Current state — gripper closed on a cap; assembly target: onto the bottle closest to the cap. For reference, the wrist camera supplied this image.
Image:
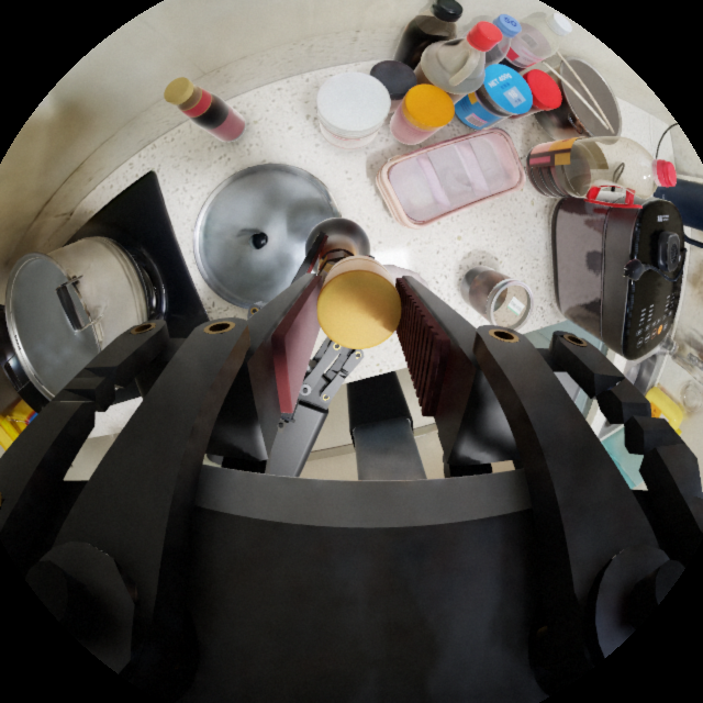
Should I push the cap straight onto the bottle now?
Not yet. Swing the cap's tail end 5 degrees right and 3 degrees up in the image, pivoting on its leading end. Shift the cap 9.0 mm left and 4.1 mm down in the image. Then slide it straight on.
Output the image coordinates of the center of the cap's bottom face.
x=358, y=287
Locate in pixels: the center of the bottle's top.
x=339, y=278
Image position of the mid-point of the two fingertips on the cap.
x=358, y=299
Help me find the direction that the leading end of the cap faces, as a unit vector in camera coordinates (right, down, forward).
[0.02, -0.51, 0.86]
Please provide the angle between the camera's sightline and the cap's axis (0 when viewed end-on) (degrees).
18
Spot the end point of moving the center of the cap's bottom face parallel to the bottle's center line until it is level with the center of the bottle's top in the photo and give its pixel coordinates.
x=353, y=271
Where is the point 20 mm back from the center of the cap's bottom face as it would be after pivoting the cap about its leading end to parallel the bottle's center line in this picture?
x=362, y=299
